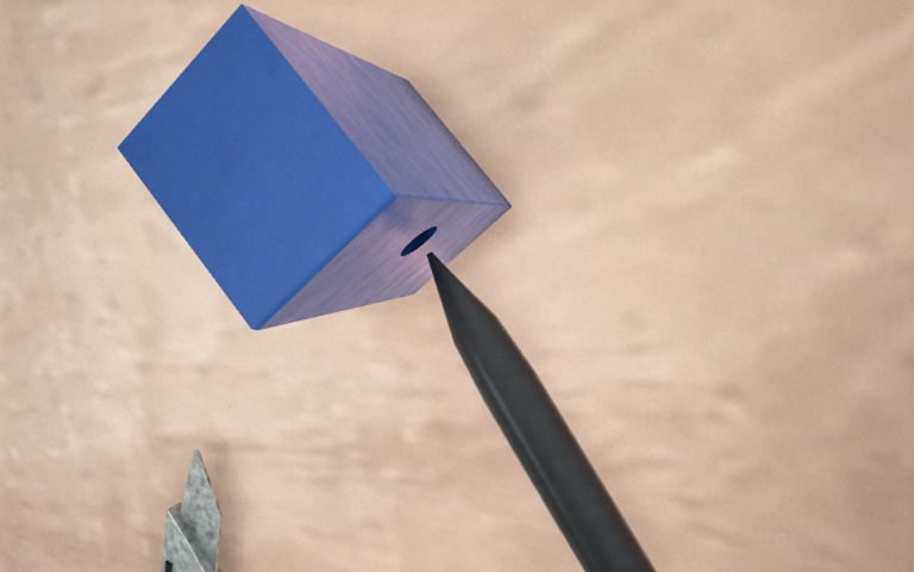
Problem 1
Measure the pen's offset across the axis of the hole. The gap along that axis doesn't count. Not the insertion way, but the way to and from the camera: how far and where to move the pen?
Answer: 1.6 mm farther from the camera
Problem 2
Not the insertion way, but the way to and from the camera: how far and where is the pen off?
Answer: 1.6 mm too close to the camera
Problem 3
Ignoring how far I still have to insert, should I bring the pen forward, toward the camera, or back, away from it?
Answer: I should bring it back.
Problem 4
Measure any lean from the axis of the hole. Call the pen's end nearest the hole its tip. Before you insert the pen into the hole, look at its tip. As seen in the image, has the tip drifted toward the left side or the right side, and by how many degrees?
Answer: The right side, 7 degrees
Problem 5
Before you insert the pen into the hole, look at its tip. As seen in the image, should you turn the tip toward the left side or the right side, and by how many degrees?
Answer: The left side, 7 degrees
